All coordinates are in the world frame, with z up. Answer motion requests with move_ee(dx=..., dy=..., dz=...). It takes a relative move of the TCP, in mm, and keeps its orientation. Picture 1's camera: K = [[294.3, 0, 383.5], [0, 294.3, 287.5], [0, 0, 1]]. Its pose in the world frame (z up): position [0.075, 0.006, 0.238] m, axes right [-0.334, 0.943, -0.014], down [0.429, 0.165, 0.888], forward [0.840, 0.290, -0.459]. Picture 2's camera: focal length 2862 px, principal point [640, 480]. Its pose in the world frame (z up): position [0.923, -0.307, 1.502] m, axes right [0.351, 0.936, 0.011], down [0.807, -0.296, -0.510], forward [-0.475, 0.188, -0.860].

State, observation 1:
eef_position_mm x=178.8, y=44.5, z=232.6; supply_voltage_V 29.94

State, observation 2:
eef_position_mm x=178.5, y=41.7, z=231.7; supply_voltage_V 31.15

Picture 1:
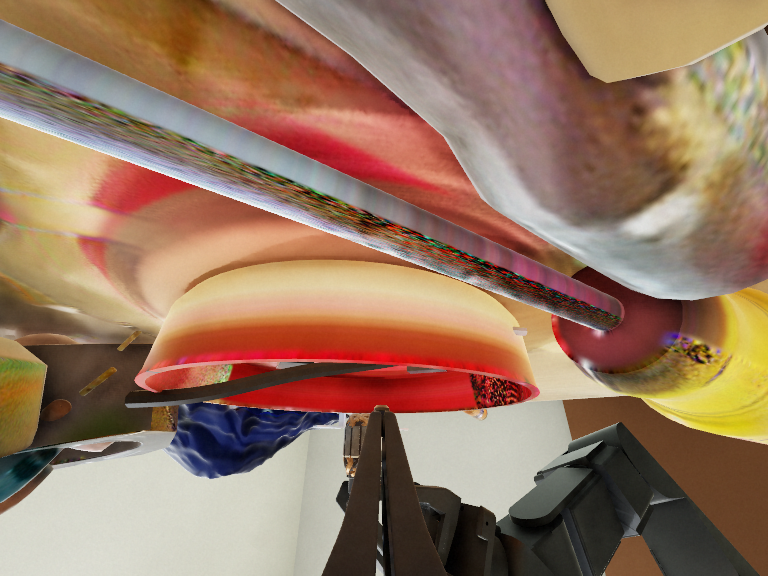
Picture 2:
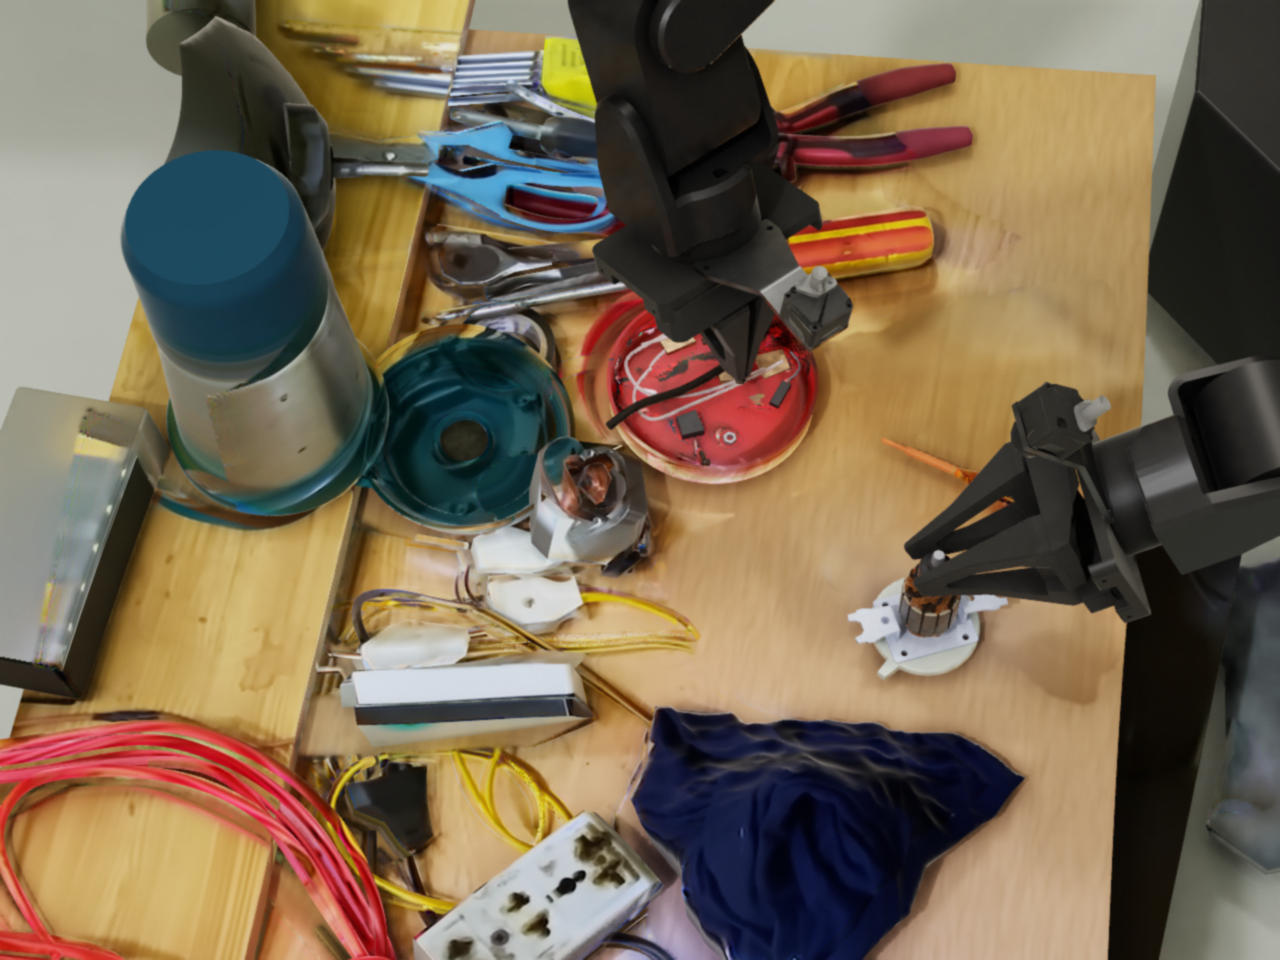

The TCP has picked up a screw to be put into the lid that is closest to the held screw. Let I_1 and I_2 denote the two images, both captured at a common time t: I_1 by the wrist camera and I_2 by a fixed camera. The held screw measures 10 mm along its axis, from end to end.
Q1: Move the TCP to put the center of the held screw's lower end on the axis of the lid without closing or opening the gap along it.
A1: move_ee(dx=-6.4, dy=-13.2, dz=0.0)

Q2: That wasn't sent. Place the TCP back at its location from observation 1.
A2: move_ee(dx=0.3, dy=2.8, dz=0.9)
